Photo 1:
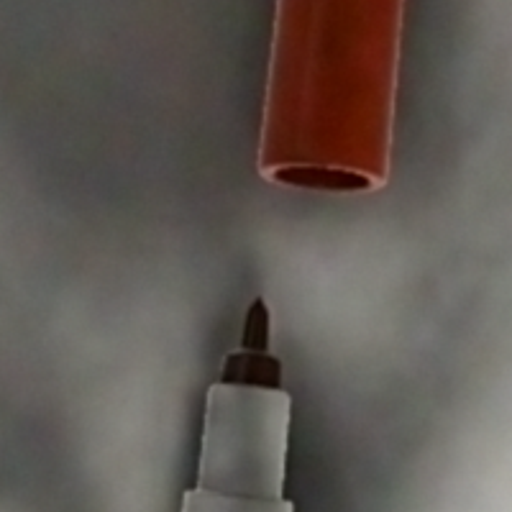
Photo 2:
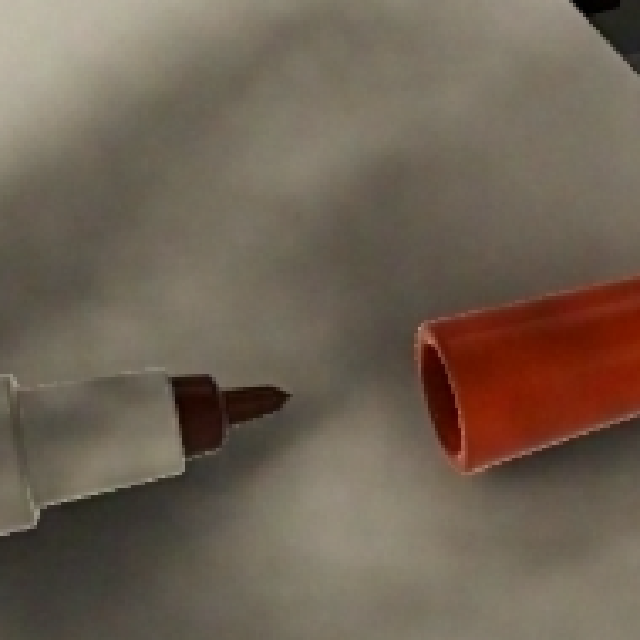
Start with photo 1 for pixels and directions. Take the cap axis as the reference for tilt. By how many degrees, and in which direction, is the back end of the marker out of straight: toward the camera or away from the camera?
5°, toward the camera
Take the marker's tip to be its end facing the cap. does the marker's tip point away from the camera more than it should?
yes
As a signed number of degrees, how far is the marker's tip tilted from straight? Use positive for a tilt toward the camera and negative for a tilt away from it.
-5°
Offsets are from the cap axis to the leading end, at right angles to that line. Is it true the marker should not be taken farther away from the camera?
Yes
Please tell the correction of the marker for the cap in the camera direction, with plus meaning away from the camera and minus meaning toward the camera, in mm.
-1.5 mm
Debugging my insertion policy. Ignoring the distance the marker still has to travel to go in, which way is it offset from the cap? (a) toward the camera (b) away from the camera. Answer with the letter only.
b
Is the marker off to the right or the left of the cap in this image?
The left
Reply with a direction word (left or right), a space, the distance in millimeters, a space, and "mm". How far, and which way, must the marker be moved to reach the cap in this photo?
right 6.5 mm
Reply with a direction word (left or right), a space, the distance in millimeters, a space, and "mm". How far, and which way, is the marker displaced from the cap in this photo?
left 6.5 mm
